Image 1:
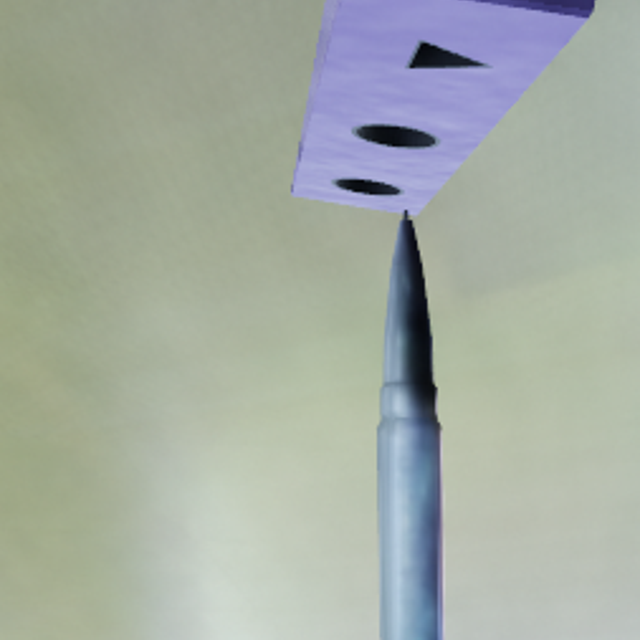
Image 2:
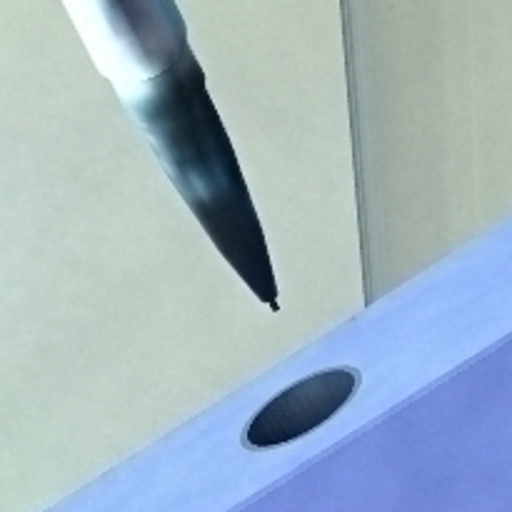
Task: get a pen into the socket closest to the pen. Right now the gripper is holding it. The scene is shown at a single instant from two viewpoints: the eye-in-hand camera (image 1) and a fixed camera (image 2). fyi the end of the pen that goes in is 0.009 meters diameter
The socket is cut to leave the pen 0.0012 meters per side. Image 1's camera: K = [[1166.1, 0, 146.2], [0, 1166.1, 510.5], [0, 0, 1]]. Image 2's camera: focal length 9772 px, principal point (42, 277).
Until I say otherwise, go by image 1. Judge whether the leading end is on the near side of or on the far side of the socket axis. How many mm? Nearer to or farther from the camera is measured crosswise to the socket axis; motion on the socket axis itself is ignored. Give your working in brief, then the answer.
Image 1: leading end at (405, 210), socket at (395, 136)
Image 2: leading end at (275, 309), socket at (300, 408)
Let g be the gap along the axis, d the offset away from image 1's camera, and s the offset to the right in image 1
s ≈ 3.3 mm
In image 1 it looks 9.6 mm out along the axis: 0.97 g + 0.25 d = 9.6
In image 2 it looks 2.8 mm across the axis (right is positive): -0.99 d + 0.11 s = 2.8
Solving: g = 10.5 mm, d = -2.5 mm
So: near side, 2.5 mm
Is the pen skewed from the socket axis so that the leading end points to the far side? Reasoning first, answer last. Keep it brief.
If it were straight, the pen would be seen about 79° from end-on
It's seen about 76° from end-on
Its back end leans 79 - 76 = 3° to the near side, so its leading end points to the far side
So: yes
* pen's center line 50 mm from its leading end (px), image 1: (410, 565)
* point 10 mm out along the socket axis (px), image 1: (382, 207)
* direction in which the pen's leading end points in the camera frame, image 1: [-0.01, -1.00, 0.00]
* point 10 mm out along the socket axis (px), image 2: (246, 320)
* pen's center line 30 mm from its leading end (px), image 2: (144, 50)
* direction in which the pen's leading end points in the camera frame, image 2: [0.40, 0.76, 0.52]
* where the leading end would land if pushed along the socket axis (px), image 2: (333, 402)
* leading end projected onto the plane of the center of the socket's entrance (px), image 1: (419, 135)
